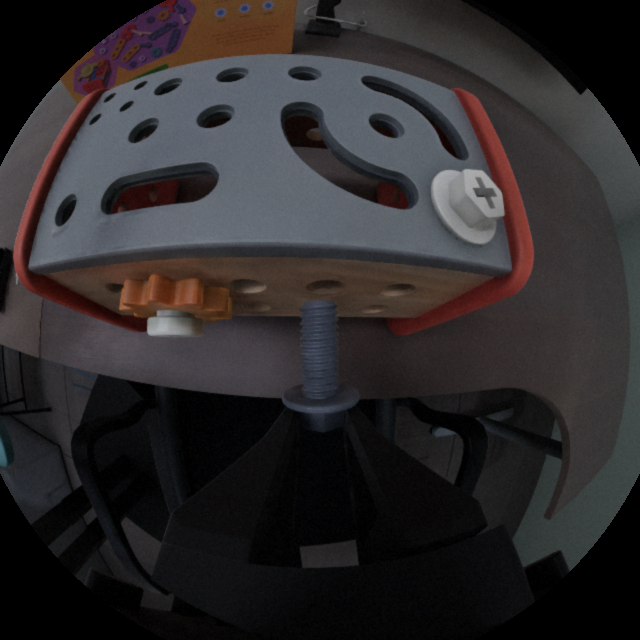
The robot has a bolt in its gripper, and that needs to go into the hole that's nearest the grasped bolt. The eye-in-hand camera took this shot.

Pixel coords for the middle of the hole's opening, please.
(325,287)
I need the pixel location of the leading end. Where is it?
(319,301)
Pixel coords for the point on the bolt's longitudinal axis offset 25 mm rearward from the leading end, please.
(321,362)
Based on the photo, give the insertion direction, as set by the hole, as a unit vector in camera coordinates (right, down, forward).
[-0.02, -0.97, 0.22]
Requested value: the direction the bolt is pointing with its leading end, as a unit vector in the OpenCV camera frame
[-0.02, -1.00, -0.03]
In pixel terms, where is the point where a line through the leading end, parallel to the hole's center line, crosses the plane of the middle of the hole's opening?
(319,282)
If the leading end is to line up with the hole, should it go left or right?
Right
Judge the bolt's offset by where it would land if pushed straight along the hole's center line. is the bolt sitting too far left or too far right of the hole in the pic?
too far left
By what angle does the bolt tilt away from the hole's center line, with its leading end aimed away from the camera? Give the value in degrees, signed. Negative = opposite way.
-15
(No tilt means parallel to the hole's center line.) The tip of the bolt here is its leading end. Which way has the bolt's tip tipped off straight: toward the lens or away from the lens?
Toward the lens, by 15°.
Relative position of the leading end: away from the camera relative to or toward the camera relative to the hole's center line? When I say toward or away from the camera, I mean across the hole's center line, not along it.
Toward
